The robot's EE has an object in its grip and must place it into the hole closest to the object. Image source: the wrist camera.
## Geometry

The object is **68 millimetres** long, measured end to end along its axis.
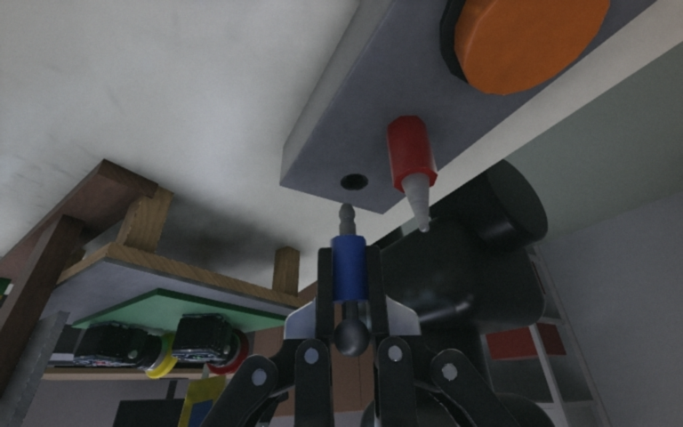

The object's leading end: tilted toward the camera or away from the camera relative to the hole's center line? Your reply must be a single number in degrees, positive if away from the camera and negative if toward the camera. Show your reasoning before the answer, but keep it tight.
If it were straight, the object would be seen about 57° from end-on
It's seen about 66° from end-on
Its tail end leans 66 - 57 = 9° away from the camera, so its leading end points toward the camera
Answer: -9

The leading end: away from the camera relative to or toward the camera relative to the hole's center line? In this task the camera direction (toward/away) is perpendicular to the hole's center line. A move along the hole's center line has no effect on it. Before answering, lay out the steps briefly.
Leading end at [346, 204], hole at [354, 182]
Gap along the axis ≈ 18.0 mm
Pushed straight in, it lands at [345, 175]
Its miss has a component of 7.2 px toward the camera
Scale that way ≈ 1.15 px/mm
Offset = 7.2 / 1.15 = 6.3 mm
Answer: toward

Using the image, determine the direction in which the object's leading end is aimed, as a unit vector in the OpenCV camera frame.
[-0.03, -0.92, 0.39]

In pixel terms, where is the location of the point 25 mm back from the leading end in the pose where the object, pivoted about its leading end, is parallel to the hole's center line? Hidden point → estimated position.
[348, 251]
